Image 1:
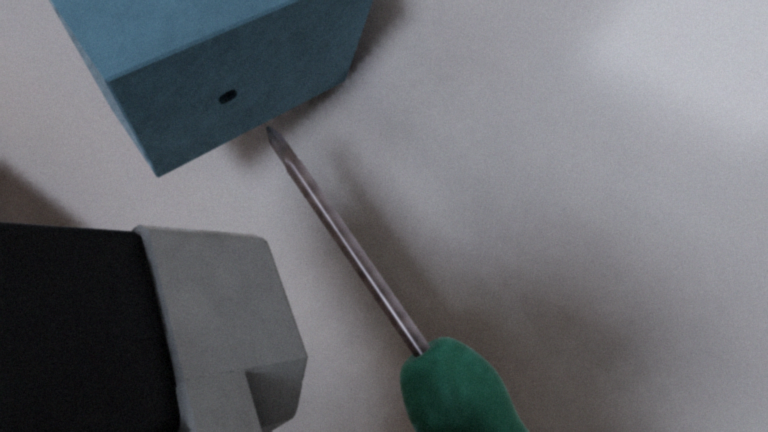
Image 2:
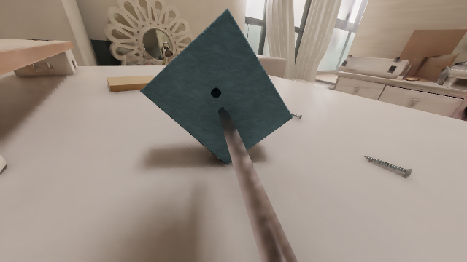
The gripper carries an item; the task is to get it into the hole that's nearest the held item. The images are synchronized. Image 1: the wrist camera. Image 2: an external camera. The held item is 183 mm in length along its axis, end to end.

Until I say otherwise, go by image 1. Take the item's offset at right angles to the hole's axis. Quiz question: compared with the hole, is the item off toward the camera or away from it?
Away from it
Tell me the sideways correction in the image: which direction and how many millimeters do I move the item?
Left, 4.2 mm
